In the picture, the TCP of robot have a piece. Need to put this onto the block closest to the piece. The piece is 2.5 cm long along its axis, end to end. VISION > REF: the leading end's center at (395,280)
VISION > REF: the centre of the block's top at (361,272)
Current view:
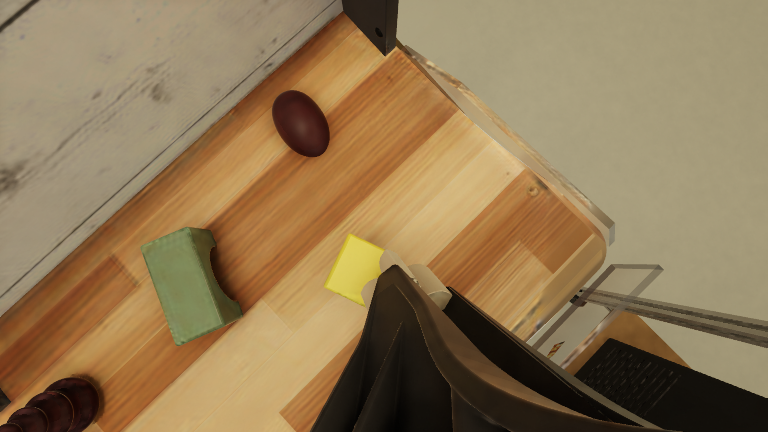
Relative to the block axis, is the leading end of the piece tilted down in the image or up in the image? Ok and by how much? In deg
Unclear from this view: probably between 68.0° up and 14.0° up. A closer look or another angle would help.

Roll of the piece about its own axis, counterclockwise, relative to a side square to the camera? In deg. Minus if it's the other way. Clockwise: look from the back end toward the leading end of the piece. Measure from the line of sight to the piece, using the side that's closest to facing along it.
30.7

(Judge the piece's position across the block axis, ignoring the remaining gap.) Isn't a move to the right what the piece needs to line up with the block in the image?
No

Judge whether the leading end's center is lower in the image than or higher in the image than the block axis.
Lower

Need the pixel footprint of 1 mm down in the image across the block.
2.1

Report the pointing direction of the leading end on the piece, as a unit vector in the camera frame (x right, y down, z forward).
[-0.27, -0.30, 0.92]

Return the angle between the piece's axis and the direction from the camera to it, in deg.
33.0

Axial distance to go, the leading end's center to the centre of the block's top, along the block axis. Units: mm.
Unclear when looking along the axis: about 1 to 19 mm. A look from the side would help.

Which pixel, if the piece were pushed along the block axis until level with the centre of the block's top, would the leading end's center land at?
(394,278)
